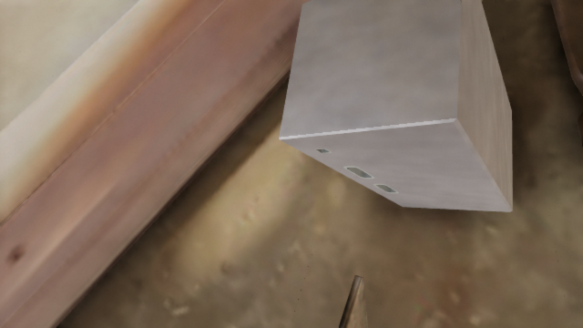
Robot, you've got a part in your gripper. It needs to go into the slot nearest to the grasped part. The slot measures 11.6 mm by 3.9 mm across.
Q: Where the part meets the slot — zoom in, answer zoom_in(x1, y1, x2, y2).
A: zoom_in(220, 88, 460, 328)
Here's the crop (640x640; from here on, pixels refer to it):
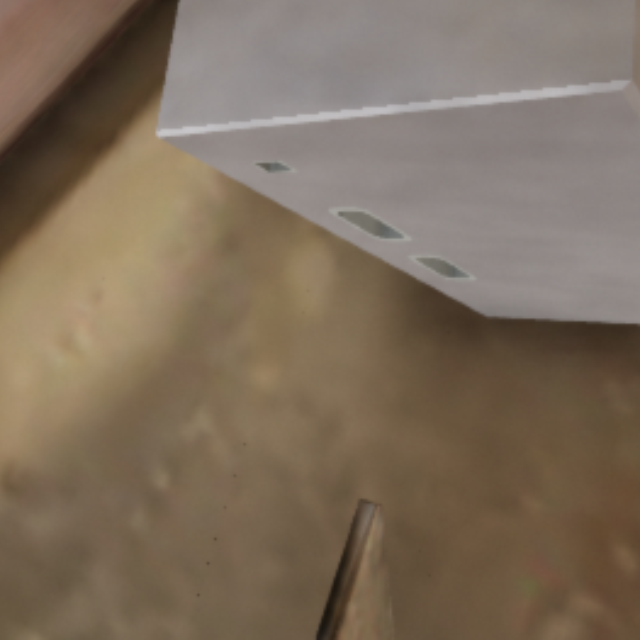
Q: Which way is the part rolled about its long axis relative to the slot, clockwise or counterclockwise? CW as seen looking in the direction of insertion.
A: Counterclockwise
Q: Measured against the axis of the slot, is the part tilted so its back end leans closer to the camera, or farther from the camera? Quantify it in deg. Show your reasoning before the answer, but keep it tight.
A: If it were straight, the part would be seen about 92° from end-on
It's seen about 96° from end-on
Its back end leans 96 - 92 = 4° farther from the camera, so its leading end points closer to the camera
So: 4 deg farther
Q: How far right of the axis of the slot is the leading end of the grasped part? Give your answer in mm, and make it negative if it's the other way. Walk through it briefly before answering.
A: Leading end at x=370, y=501, slot at x=371, y=225
Gap along the axis ≈ 29.8 mm
Pushed straight in, it lands at x=399, y=221
Its miss has a component of 27.1 px right
Scale that way ≈ 9.1 px/mm
Offset = 27.1 / 9.1 = 3.0 mm
So: 3.0
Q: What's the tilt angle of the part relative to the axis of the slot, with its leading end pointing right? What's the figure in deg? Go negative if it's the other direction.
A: 1
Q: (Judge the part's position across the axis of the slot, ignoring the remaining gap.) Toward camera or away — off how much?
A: 2.9 mm toward the camera.
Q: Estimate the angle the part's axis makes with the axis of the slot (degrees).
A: 4
